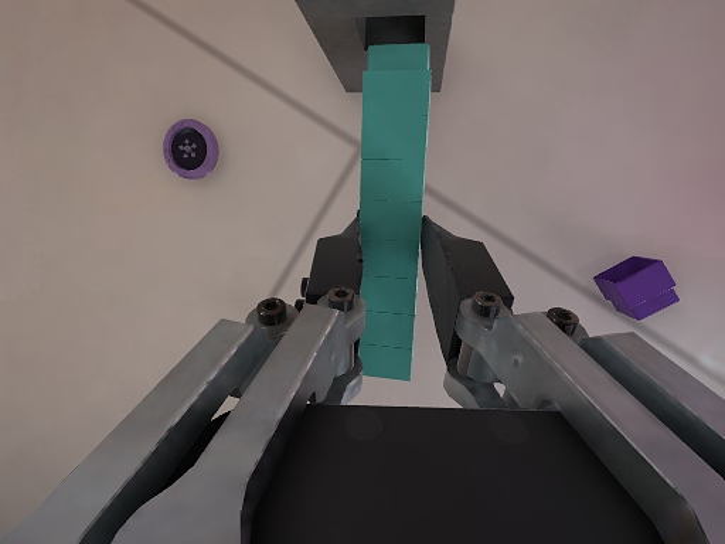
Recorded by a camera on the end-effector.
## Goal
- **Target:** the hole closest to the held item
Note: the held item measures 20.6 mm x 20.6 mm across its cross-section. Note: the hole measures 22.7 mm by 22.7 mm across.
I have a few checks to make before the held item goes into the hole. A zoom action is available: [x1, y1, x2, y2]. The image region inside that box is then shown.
[220, 0, 540, 320]
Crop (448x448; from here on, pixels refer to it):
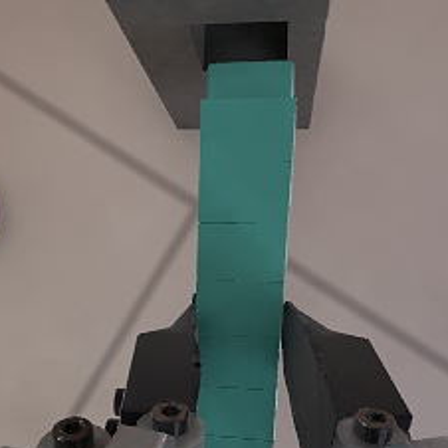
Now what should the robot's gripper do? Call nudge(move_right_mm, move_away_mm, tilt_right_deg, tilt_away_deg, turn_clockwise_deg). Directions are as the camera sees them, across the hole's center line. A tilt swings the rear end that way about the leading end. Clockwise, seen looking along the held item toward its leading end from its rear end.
nudge(-3.3, 8.9, -1, -5, 1)
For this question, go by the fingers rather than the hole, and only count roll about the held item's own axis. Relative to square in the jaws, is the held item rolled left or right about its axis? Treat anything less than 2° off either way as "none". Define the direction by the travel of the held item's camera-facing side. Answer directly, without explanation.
Left
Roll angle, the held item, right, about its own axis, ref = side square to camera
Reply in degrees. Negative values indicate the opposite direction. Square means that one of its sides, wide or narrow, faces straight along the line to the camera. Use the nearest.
-6
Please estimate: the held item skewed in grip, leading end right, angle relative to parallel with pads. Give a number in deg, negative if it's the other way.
0
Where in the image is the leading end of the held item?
(253, 76)
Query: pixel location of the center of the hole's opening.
(241, 48)
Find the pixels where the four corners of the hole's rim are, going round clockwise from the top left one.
(188, 24), (288, 20), (286, 69), (202, 71)
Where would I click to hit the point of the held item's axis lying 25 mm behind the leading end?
(247, 190)
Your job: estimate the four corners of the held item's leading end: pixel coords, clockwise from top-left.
(207, 62), (293, 59), (294, 88), (219, 90)
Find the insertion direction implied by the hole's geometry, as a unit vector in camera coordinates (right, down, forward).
[0.05, -0.99, -0.15]
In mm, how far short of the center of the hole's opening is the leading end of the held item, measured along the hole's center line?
10.1 mm
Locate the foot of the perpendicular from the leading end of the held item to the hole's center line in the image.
(238, 92)
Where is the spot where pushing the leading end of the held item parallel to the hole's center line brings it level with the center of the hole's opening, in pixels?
(256, 28)
